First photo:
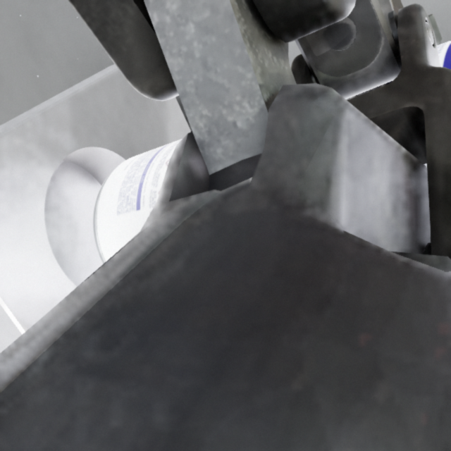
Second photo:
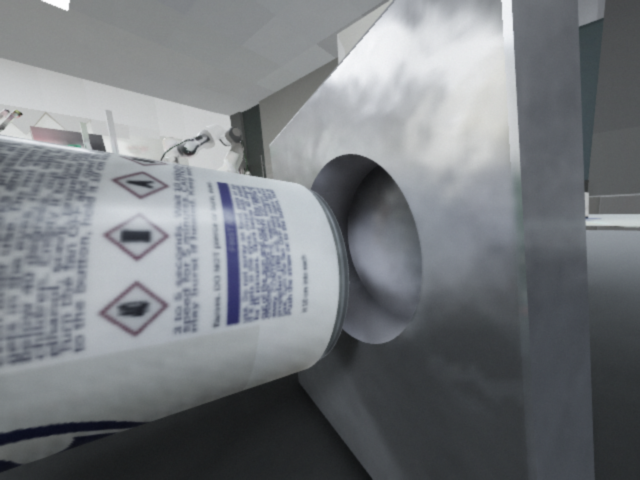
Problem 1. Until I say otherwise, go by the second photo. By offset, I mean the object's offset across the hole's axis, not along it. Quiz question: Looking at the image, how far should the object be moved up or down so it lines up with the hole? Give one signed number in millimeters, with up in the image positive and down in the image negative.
+4.1 mm
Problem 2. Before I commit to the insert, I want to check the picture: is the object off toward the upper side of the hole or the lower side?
It's off toward the lower side in the picture.
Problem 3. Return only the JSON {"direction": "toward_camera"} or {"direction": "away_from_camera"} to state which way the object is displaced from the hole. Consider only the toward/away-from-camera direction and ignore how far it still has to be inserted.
{"direction": "away_from_camera"}
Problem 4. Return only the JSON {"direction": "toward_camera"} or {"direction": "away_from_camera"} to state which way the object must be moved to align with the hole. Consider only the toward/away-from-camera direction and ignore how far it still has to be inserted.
{"direction": "toward_camera"}
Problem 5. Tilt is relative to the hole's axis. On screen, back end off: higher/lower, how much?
Higher, 7°
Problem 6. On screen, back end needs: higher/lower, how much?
Lower, 7°
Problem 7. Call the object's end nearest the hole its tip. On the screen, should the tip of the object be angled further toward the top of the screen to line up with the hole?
Yes
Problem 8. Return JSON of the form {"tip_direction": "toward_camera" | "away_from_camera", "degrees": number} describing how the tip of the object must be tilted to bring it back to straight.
{"tip_direction": "toward_camera", "degrees": 6}
